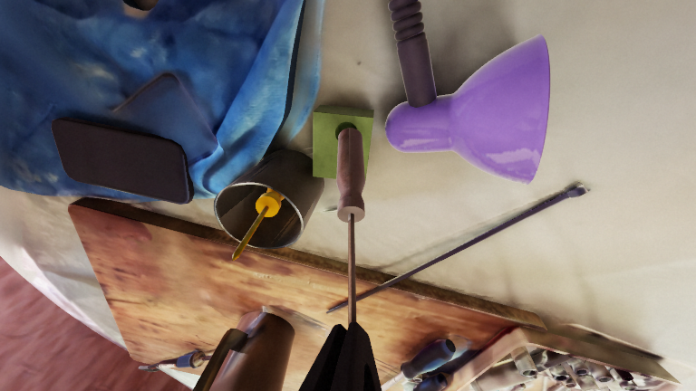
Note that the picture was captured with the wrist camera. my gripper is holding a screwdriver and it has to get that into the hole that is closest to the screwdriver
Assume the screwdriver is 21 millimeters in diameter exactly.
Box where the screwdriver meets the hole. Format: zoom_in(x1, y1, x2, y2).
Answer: zoom_in(280, 90, 390, 200)
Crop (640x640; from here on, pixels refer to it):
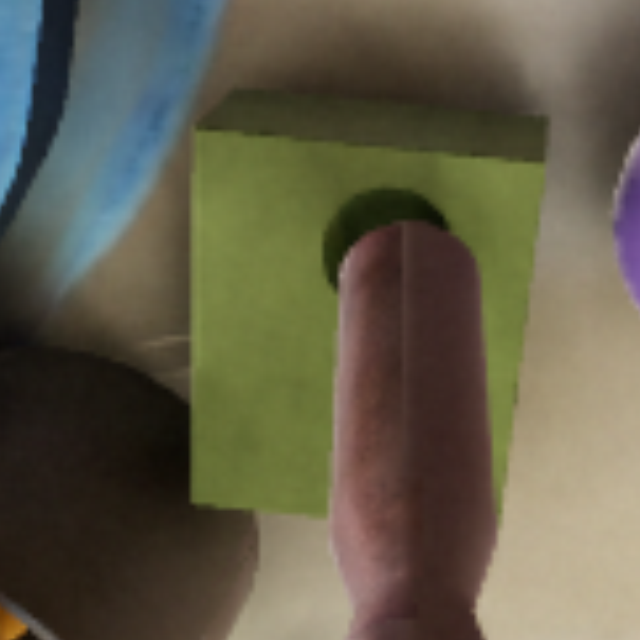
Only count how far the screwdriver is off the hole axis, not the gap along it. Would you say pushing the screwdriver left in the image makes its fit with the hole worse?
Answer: No
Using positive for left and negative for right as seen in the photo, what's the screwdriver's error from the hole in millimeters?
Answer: -3.6 mm
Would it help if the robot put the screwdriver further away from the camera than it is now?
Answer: Yes
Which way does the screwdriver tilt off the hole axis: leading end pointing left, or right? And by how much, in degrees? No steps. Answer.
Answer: Left, 11 deg
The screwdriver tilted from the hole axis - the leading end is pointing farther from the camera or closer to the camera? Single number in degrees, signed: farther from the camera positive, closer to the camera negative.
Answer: -16
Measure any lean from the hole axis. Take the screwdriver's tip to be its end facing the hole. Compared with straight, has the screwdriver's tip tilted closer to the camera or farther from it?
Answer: Closer to the camera.
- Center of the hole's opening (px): (389,255)
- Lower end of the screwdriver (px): (410,266)
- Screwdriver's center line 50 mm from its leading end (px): (412,495)
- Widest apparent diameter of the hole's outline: 136 px
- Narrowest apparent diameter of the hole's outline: 131 px
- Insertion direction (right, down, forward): [0.10, -0.51, 0.86]
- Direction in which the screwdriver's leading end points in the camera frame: [0.00, -0.75, 0.66]
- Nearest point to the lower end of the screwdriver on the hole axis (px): (380,279)
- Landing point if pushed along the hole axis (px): (417,243)
